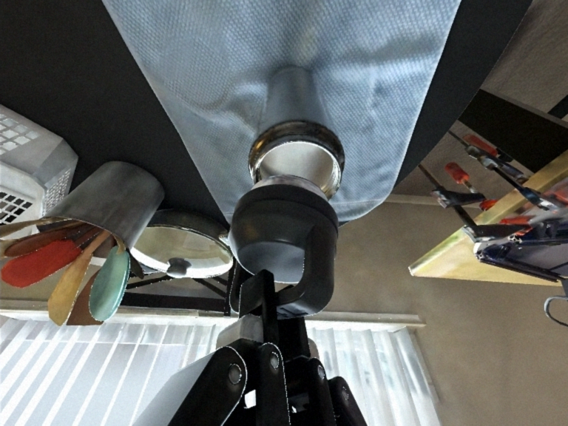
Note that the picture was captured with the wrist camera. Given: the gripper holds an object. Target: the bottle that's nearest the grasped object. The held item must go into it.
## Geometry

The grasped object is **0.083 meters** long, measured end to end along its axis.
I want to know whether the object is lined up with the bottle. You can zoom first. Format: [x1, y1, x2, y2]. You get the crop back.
[190, 100, 450, 360]
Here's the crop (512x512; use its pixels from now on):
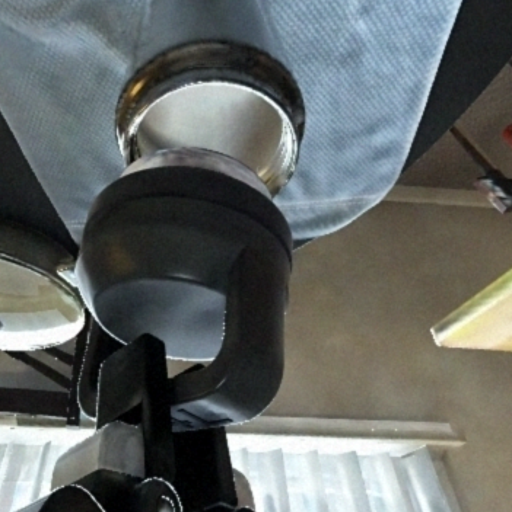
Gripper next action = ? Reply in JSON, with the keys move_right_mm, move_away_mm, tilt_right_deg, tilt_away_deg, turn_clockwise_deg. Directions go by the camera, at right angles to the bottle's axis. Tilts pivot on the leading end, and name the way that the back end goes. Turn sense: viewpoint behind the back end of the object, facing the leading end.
{"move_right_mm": 8.1, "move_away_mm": -14.5, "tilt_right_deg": 6, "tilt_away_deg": 1, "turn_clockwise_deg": 0}
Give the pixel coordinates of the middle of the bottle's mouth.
(210, 162)
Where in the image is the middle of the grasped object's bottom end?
(192, 212)
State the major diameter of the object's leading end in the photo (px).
161 px
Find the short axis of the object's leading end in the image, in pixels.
112 px
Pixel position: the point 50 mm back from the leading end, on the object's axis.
(176, 318)
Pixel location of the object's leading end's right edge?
(273, 216)
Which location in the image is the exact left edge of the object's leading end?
(115, 208)
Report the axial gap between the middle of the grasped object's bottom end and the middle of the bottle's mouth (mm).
15.0 mm
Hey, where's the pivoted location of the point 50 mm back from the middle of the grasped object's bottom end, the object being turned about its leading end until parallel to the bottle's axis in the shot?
(192, 320)
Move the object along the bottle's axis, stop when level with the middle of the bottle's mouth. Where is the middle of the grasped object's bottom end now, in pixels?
(192, 188)
